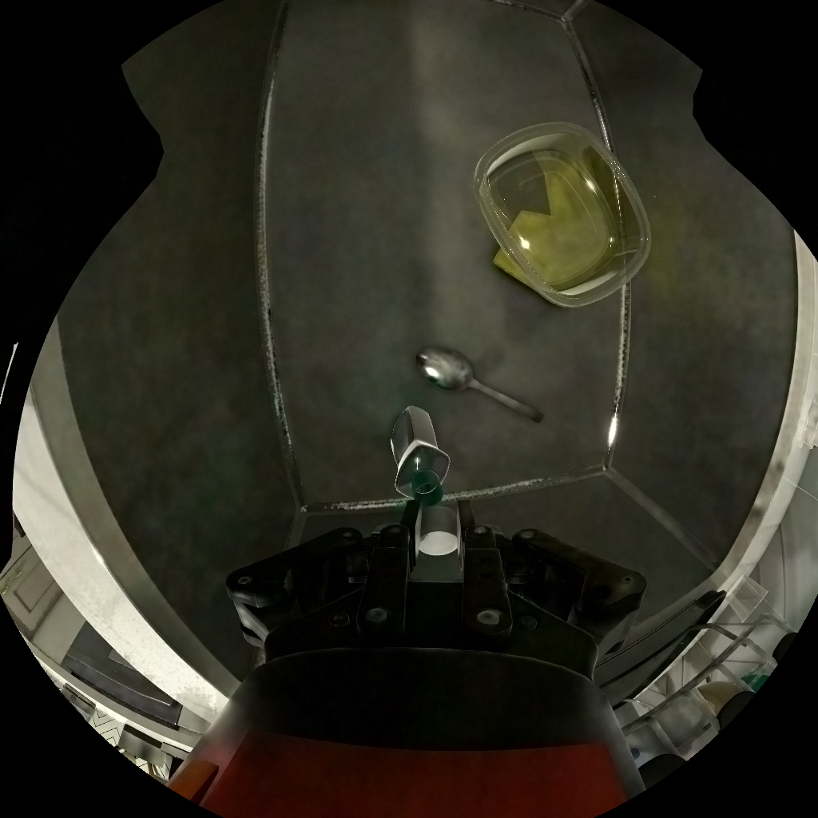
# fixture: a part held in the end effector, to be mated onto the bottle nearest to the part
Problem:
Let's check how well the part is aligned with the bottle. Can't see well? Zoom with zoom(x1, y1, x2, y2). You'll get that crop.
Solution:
zoom(360, 440, 480, 560)
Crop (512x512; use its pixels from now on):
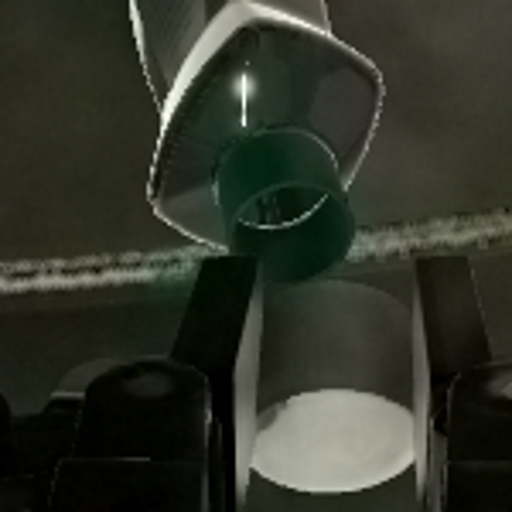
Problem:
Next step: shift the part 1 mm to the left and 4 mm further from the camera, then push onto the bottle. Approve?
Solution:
No. Tilt the part's rear end 11 degrees to the right and 9 degrees nearer to the camera, pivoting on its leading end. Then make that move, and slide it straight on.
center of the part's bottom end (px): (328, 337)
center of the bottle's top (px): (291, 235)
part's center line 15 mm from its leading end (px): (332, 426)
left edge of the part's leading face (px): (243, 349)
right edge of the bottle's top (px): (354, 217)
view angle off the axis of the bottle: 36 degrees
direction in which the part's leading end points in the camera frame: [0.04, -0.49, 0.87]
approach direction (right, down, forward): [-0.11, -0.31, 0.94]
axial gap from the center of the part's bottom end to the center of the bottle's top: 31 mm
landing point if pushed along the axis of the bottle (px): (291, 212)
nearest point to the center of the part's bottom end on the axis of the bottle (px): (327, 362)
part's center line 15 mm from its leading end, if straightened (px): (350, 410)
